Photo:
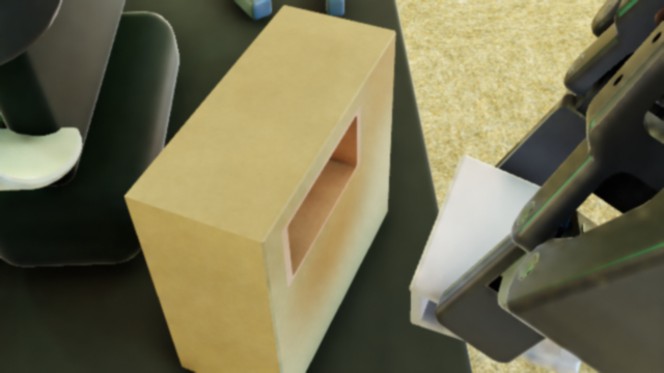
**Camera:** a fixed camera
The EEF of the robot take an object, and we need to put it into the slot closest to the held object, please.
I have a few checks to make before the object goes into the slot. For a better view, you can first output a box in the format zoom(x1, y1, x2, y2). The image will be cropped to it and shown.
zoom(230, 50, 550, 370)
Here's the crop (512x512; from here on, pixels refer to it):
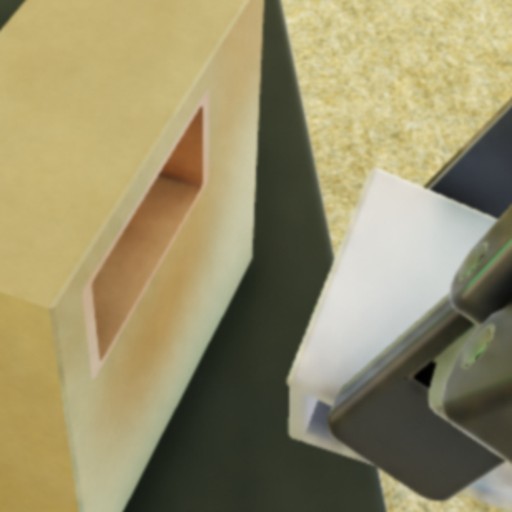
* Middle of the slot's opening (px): (152, 229)
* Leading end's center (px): (328, 298)
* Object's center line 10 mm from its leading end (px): (388, 315)
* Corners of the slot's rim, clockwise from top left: (202, 103), (202, 186), (99, 363), (91, 283)
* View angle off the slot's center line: 73°
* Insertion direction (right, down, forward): [-0.92, -0.28, 0.29]
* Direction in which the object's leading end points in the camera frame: [-0.92, -0.27, 0.28]
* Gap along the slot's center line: 31.0 mm
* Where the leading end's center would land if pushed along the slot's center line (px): (154, 244)
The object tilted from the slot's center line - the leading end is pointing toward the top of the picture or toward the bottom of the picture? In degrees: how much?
Down, 1°
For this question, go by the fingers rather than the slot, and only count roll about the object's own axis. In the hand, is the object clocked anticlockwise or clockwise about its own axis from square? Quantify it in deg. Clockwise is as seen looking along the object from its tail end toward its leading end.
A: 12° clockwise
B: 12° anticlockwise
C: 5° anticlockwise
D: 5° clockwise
B
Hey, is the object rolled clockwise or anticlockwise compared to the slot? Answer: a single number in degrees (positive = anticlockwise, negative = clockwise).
7
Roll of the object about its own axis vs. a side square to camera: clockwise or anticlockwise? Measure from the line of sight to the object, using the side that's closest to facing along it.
Clockwise
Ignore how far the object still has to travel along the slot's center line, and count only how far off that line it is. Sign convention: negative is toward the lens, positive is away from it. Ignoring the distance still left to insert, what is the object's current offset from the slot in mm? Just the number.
3.2
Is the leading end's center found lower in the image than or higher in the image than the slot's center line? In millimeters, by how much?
Lower, 2.3 mm
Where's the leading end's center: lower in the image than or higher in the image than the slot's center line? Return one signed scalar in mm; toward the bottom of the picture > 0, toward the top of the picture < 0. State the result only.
2.3
